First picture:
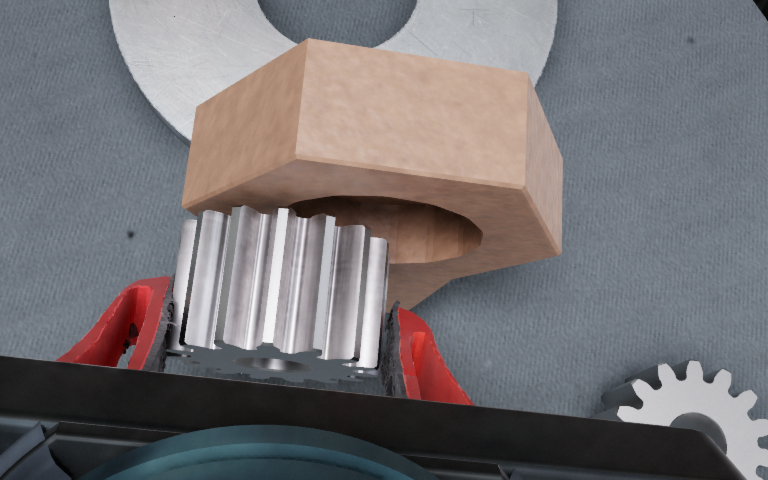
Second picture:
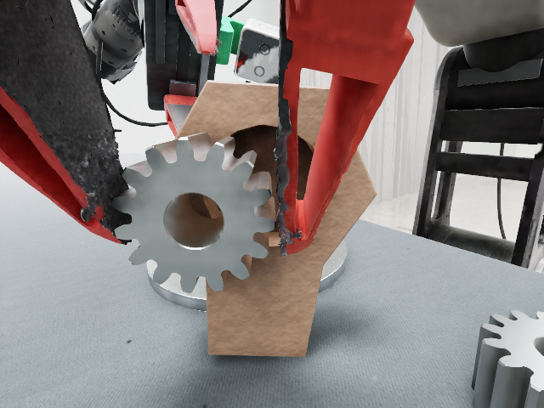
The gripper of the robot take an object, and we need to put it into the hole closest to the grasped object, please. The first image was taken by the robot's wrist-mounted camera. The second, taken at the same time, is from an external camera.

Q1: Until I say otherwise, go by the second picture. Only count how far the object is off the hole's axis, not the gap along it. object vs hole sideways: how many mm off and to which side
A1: 18.1 mm, left
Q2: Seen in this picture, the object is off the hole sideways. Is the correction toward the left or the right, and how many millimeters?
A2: Toward the right, 18.1 mm
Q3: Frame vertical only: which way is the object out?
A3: Toward the bottom
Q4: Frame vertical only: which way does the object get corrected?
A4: Toward the top
